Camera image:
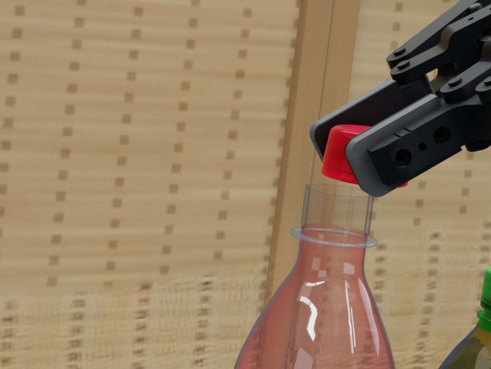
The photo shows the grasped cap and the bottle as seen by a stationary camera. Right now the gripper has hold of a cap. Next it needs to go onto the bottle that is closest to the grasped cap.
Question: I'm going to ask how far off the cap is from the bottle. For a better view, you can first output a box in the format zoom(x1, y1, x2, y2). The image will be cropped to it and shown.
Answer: zoom(250, 90, 480, 320)
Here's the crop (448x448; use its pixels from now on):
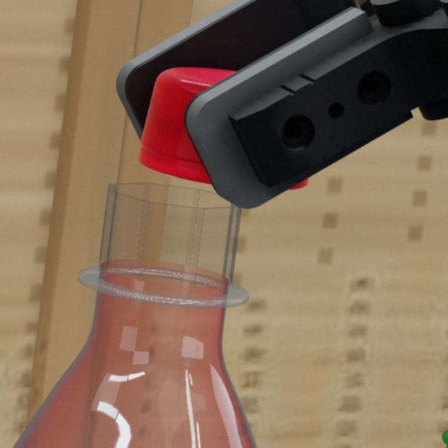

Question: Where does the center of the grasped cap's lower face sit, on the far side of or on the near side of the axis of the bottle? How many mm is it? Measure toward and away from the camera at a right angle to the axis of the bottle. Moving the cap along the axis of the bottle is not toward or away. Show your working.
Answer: Leading end at [222, 173], bottle at [174, 195]
Gap along the axis ≈ 4.8 mm
Pushed straight on, it lands at [219, 198]
Its miss has a component of 2.9 px to the far side
Scale that way ≈ 0.8 px/mm
Offset = 2.9 / 0.8 = 3.6 mm
Final answer: Far side, 3.6 mm

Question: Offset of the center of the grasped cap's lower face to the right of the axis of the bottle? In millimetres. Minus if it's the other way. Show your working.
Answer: Leading end at [222, 173], bottle at [174, 195]
Gap along the axis ≈ 4.8 mm
Pushed straight on, it lands at [219, 198]
Its miss has a component of 45.1 px right
Scale that way ≈ 5.4 px/mm
Offset = 45.1 / 5.4 = 8.4 mm
Final answer: 8.4

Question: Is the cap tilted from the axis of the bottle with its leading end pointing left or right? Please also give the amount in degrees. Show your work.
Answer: Leading end at [222, 173]
10 mm back along its center line: [230, 120]
If it were straight, that would be at [229, 120]
The difference has a component of 0.8 px right
At about 5.41 px/mm, that's 0.8 / 5.41 = 0.1 mm
Its top leans asin(0.1 / 10) = 1° that way, so its leading end points left
Final answer: Left, 1°

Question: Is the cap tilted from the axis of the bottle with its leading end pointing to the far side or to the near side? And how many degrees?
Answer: Far side, 1°
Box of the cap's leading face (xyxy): [138, 156, 307, 191]
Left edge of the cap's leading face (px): [138, 161]
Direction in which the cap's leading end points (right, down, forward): [-0.13, 0.98, 0.16]
